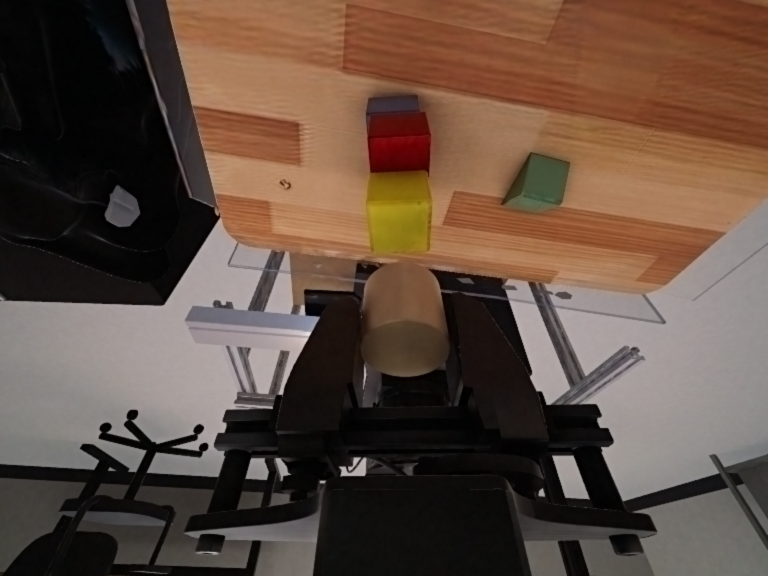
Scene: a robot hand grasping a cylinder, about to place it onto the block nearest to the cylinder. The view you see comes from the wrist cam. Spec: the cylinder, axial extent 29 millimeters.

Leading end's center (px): (401, 291)
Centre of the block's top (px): (399, 230)
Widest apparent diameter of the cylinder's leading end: 75 px
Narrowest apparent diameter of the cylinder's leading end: 57 px
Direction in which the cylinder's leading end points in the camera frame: [0.01, -0.65, 0.76]
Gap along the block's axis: 36.1 mm
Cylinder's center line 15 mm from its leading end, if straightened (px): (402, 322)
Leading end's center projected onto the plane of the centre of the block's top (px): (400, 234)
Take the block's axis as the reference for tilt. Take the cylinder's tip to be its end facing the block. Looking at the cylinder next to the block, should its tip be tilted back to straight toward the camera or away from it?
Its tip should be tilted back toward the camera.
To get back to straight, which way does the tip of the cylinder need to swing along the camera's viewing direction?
Toward the camera
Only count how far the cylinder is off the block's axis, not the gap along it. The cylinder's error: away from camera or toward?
Away from the camera.
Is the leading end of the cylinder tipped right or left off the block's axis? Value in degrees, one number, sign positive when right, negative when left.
-1
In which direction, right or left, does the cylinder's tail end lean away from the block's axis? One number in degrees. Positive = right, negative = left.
1
